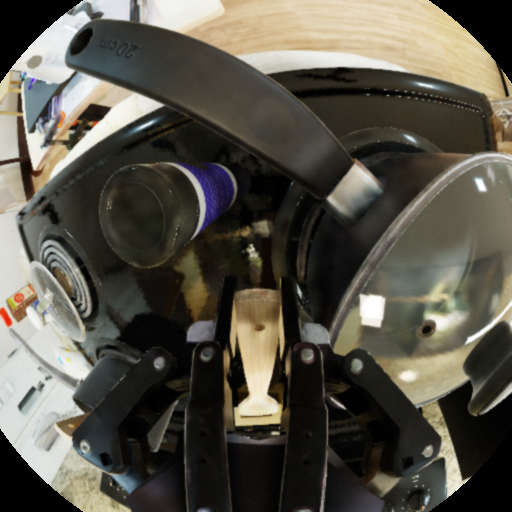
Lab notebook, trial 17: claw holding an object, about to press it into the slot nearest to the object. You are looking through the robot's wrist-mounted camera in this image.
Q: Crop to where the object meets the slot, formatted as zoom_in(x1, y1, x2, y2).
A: zoom_in(170, 350, 290, 470)
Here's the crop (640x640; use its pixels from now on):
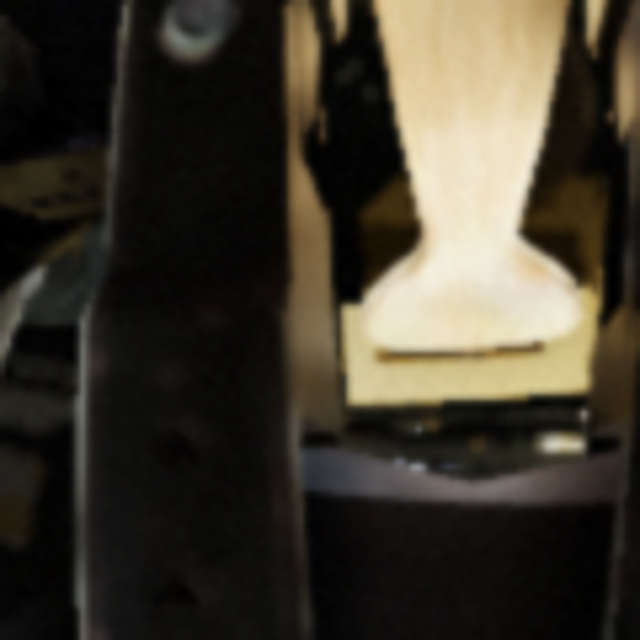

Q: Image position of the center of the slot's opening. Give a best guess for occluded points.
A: [457, 343]

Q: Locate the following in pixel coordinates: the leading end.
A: [472, 343]

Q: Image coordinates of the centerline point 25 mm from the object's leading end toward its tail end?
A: [472, 327]

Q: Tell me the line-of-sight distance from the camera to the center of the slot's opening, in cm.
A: 37.5 cm

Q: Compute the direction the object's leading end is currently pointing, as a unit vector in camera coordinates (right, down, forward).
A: [0.01, 0.81, 0.59]

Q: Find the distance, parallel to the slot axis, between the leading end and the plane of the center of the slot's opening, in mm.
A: Unclear when looking along the axis: probably 0 to 21 mm. A look from the side would settle it.

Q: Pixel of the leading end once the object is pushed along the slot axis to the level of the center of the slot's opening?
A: [474, 342]

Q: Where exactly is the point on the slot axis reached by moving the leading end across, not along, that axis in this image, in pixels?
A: [454, 343]

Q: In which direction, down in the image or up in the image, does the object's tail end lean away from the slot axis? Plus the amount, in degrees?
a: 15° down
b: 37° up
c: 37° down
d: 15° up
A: d

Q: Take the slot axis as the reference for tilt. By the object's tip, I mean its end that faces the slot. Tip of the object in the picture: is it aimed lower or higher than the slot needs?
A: lower

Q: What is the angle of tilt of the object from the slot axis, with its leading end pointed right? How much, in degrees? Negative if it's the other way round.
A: -12
